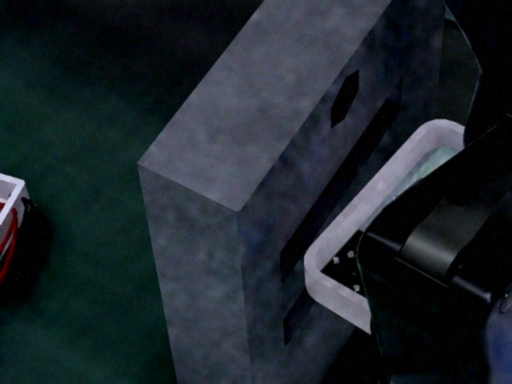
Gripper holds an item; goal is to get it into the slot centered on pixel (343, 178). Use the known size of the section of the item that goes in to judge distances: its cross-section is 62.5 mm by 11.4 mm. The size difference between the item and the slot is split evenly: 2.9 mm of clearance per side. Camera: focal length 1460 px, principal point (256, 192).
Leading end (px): (365, 198)
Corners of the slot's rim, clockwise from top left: (403, 74), (400, 111), (281, 286), (279, 252)
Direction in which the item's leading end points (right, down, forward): [-0.78, -0.46, 0.43]
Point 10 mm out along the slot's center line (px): (375, 192)
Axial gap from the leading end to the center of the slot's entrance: 11.9 mm
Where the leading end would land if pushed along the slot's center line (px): (326, 180)

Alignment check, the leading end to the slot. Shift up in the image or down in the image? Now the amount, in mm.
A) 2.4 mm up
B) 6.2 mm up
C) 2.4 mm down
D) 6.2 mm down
A

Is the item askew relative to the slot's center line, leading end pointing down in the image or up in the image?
Up

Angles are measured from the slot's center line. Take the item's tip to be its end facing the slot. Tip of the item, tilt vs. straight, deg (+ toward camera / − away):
-6.9°

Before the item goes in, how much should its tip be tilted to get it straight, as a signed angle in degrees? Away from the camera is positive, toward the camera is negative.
-6.9°

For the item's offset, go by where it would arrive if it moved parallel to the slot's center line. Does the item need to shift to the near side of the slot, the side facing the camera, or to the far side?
far

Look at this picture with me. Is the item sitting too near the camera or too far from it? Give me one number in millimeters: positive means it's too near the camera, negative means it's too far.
+14.2 mm

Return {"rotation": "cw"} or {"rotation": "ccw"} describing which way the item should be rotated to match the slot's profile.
{"rotation": "ccw"}
